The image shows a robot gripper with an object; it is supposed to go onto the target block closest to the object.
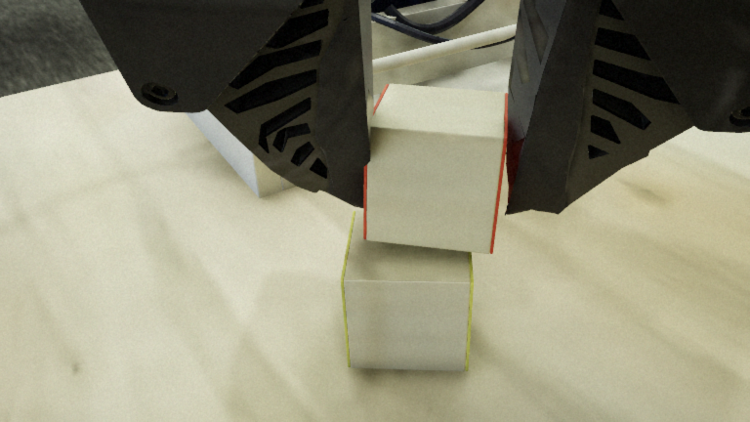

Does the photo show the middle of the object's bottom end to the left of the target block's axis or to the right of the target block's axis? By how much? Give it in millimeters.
right, 6.1 mm

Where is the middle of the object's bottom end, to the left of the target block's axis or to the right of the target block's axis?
right

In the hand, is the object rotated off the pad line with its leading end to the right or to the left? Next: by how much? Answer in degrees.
0°

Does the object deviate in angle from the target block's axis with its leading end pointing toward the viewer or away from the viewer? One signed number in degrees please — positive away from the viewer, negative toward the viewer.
-4

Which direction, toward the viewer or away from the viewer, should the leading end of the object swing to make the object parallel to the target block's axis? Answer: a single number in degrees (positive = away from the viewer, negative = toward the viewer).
4

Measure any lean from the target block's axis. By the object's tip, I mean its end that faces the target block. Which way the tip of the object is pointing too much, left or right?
It points too much to the left.

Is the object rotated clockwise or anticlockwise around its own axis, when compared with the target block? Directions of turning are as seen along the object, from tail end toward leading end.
clockwise

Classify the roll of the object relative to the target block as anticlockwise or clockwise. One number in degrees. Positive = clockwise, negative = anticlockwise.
6

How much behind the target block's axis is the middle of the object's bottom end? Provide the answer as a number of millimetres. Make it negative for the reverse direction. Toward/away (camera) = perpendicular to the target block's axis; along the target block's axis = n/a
7.5

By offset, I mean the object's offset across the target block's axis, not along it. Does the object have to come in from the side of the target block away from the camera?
Yes

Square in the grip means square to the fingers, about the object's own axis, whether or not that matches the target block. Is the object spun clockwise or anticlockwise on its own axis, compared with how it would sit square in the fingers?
clockwise

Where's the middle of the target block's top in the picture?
[408, 243]

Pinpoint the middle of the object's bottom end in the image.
[433, 217]

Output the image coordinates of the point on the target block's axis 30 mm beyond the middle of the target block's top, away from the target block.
[407, 132]

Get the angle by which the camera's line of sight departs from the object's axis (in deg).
60°

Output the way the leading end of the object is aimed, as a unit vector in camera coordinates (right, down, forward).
[-0.02, 0.87, 0.50]

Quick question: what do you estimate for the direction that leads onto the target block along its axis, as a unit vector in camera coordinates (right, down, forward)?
[0.04, 0.83, 0.55]

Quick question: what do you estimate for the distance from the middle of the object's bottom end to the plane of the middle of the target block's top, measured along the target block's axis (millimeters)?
2.6 mm

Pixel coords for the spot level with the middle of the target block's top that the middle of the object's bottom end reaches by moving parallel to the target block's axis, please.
[433, 225]

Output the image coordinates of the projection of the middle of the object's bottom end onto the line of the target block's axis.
[408, 234]

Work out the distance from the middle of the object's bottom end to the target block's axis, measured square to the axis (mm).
9.7 mm
